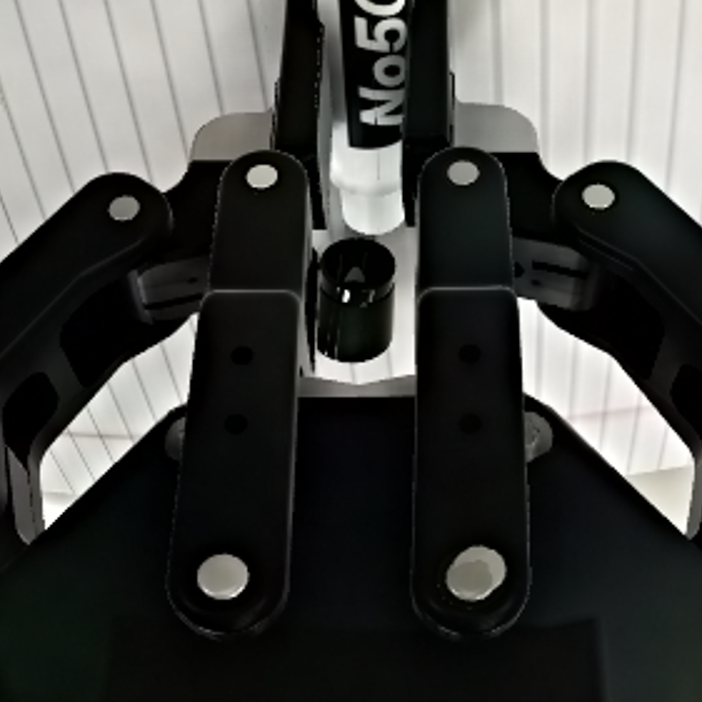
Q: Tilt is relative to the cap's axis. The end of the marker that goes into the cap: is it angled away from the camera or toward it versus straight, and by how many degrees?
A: Away from the camera, 2°
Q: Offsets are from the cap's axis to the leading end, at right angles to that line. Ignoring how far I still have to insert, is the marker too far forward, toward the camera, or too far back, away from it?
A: It's too far back.
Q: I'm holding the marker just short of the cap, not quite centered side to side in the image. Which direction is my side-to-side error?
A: Rightward.
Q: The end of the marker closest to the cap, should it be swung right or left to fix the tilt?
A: It should be swung left.
